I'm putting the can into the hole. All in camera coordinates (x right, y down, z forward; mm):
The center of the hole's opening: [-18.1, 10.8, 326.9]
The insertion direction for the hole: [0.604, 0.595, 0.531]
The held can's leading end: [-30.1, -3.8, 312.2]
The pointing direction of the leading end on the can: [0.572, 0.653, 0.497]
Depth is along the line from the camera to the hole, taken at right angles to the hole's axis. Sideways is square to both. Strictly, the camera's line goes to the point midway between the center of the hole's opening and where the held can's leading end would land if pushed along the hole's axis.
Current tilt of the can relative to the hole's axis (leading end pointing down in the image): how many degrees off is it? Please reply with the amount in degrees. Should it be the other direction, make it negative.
4
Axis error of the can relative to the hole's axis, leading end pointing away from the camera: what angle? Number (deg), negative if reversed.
-2
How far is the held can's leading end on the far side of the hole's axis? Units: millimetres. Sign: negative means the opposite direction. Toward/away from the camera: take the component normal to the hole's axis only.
-2.6
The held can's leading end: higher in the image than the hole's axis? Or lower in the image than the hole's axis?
Higher
